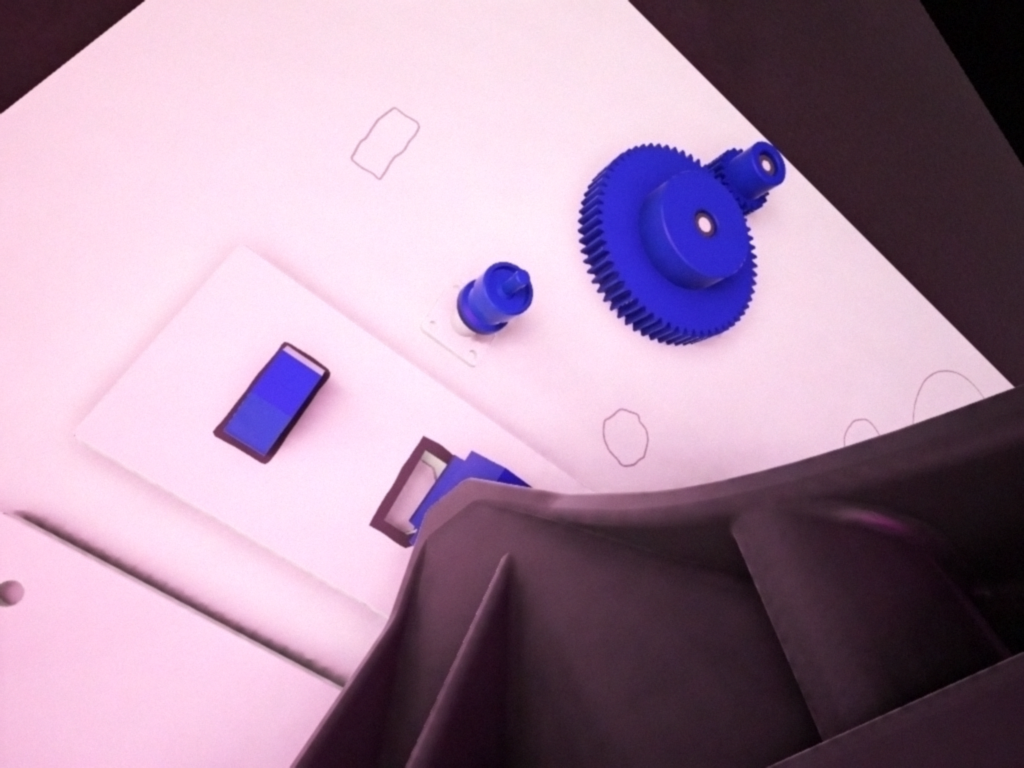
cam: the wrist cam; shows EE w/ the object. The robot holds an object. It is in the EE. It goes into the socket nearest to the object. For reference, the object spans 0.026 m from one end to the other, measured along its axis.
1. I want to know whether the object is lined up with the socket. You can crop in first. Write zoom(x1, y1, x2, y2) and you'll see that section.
zoom(340, 420, 530, 610)
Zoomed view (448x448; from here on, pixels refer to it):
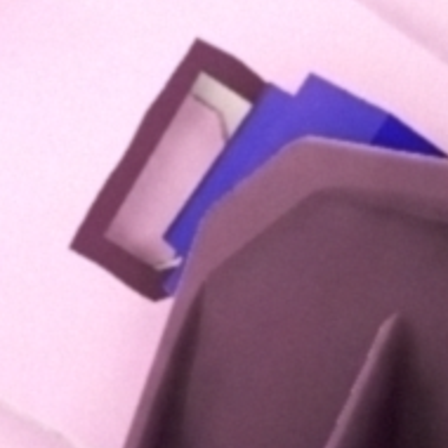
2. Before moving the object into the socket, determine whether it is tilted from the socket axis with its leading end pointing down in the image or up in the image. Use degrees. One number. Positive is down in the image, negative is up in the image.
-18
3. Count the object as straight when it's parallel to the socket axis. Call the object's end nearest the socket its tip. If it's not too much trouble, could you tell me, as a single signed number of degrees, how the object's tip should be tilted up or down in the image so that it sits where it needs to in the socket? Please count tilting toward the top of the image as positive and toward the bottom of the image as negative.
-18°
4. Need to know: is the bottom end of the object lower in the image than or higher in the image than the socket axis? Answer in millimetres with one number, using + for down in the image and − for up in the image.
1.2
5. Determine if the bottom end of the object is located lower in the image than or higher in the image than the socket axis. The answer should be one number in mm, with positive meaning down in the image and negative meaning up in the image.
1.2
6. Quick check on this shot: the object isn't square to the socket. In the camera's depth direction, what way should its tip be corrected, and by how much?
Toward the camera, 4°
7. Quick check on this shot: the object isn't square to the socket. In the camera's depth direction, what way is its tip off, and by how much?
Away from the camera, 4°
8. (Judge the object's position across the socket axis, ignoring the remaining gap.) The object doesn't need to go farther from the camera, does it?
No, it doesn't.
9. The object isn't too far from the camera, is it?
Yes, it is.
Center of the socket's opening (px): (196, 177)
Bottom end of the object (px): (248, 180)
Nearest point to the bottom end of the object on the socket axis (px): (225, 171)
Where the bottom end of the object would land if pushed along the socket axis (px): (218, 185)
